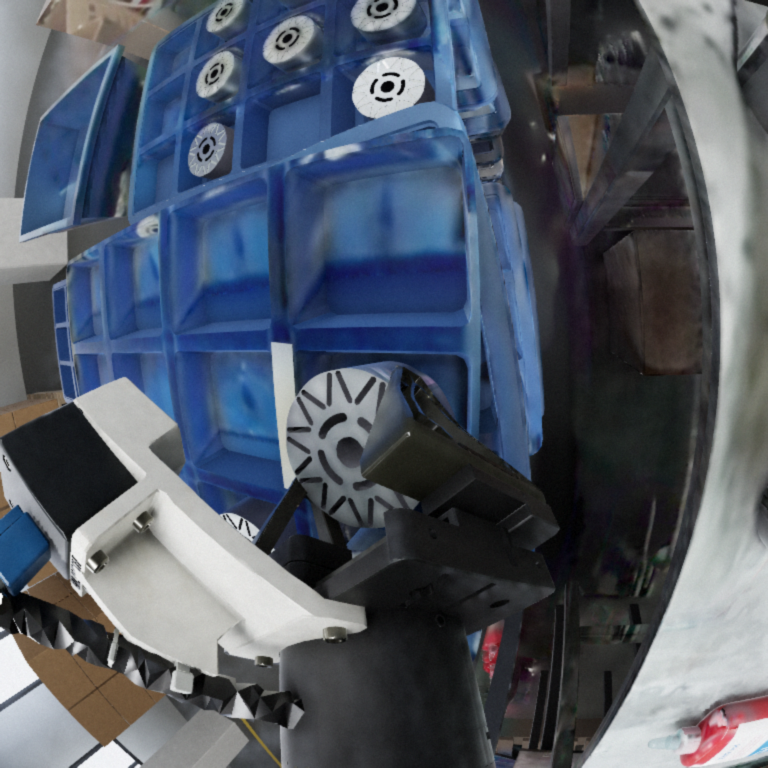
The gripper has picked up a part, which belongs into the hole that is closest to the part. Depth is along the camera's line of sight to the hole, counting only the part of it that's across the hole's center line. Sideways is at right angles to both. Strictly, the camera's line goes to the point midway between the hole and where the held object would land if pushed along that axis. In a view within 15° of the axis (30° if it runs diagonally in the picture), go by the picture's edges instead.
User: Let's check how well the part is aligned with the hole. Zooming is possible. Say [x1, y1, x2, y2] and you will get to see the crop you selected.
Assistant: [160, 180, 600, 620]
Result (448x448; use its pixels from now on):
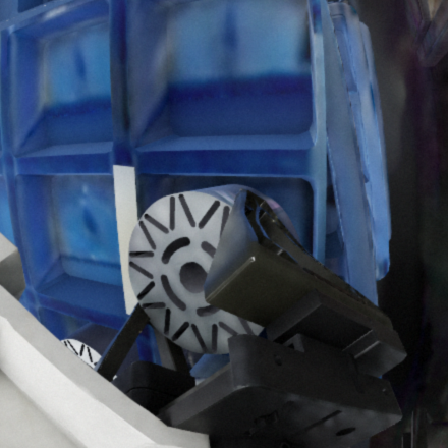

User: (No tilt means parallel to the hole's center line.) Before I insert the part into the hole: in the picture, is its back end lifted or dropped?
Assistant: Lifted

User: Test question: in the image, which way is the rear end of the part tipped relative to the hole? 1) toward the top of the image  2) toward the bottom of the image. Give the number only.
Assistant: 1

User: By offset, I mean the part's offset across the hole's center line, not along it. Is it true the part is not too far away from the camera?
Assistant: Yes

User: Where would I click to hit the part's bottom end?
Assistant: (233, 255)

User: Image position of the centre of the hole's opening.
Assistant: (220, 262)

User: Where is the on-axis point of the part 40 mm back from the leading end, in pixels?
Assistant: (194, 277)

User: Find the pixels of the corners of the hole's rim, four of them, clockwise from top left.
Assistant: (133, 172), (318, 175), (312, 352), (149, 323)

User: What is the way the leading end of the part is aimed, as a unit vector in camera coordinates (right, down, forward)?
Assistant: [0.45, -0.13, 0.89]

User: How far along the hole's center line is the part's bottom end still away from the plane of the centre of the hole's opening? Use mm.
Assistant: 7.9 mm
